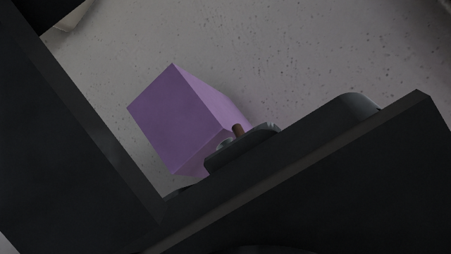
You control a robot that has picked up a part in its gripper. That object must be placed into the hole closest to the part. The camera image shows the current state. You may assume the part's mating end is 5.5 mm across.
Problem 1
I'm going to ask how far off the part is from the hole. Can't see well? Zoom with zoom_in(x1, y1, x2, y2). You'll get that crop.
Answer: zoom_in(190, 70, 290, 170)
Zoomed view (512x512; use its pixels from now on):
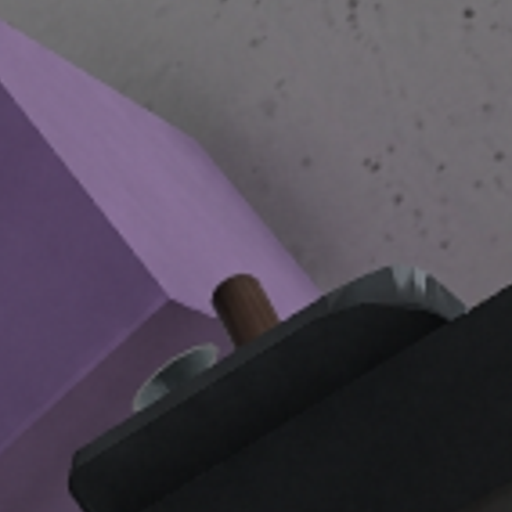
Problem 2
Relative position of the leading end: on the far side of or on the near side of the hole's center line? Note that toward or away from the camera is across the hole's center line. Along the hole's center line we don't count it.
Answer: Near side
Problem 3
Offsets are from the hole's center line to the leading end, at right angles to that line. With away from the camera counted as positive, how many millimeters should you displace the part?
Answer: 16.1 mm
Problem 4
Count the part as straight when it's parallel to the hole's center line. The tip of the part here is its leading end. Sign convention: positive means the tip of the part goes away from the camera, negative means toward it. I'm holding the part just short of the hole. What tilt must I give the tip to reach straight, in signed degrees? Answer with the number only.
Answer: -9
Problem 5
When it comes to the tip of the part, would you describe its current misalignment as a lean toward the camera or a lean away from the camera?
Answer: Away
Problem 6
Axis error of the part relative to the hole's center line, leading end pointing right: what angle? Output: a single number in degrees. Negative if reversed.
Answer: +10
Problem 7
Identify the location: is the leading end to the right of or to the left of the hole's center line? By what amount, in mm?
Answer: Right, 9.6 mm
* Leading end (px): x=231, y=285
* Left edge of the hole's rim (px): x=140, y=407
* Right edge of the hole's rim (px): x=210, y=351
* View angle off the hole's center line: 70°
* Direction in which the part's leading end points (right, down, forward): [-0.39, -0.78, 0.49]
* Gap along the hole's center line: 2.1 mm
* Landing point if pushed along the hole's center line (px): x=218, y=269
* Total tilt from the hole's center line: 13°
